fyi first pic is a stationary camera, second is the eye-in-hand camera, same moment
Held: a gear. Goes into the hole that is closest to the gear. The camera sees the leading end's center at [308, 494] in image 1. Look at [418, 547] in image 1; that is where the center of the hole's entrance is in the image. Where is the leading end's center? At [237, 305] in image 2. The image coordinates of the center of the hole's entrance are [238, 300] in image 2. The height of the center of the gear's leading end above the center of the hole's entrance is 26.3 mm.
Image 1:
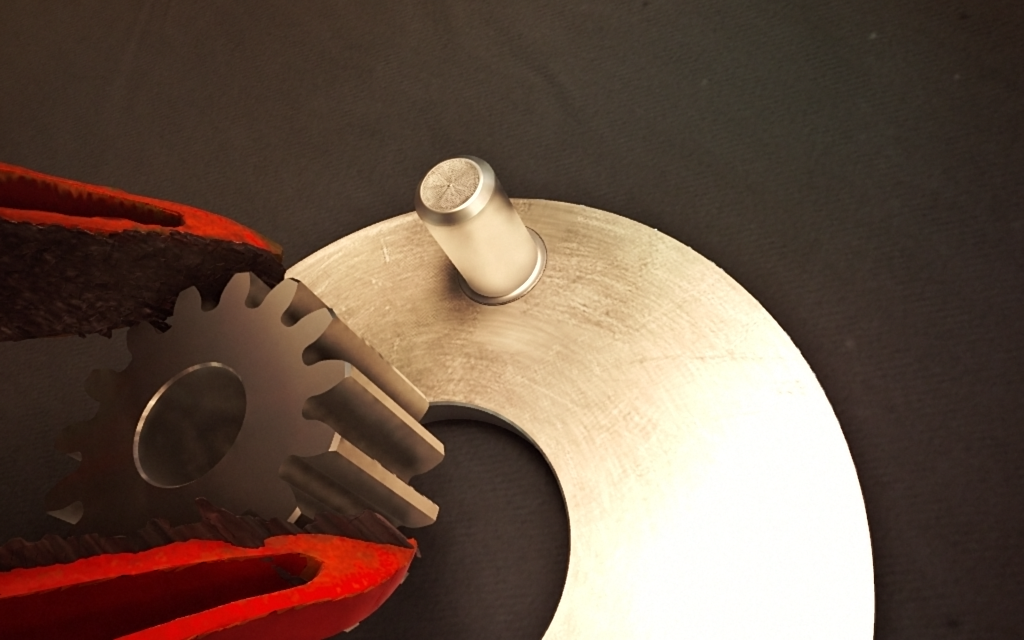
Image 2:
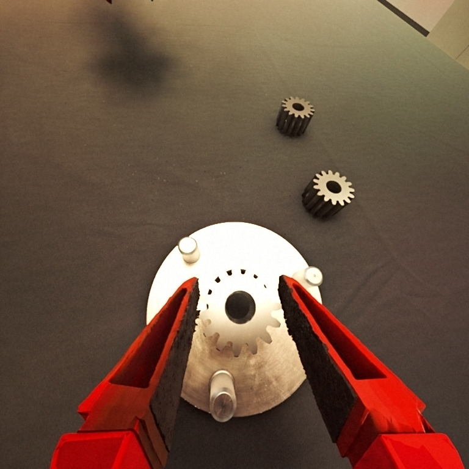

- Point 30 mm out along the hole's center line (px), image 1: [327, 495]
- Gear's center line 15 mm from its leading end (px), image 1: [243, 455]
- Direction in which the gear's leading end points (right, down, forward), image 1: [0.36, 0.49, 0.79]
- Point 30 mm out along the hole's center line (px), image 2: [244, 299]
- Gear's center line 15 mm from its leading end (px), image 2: [239, 306]
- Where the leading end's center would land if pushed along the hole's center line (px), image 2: [233, 305]
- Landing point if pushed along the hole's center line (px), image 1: [390, 539]
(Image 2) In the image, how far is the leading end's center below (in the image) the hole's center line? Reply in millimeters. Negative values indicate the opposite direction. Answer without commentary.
3.9
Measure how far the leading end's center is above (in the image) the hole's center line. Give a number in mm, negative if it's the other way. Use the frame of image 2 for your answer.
-3.9
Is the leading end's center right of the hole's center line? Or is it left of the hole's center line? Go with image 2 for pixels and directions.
Left
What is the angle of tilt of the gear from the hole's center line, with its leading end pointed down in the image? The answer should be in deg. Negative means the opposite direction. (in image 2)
-1
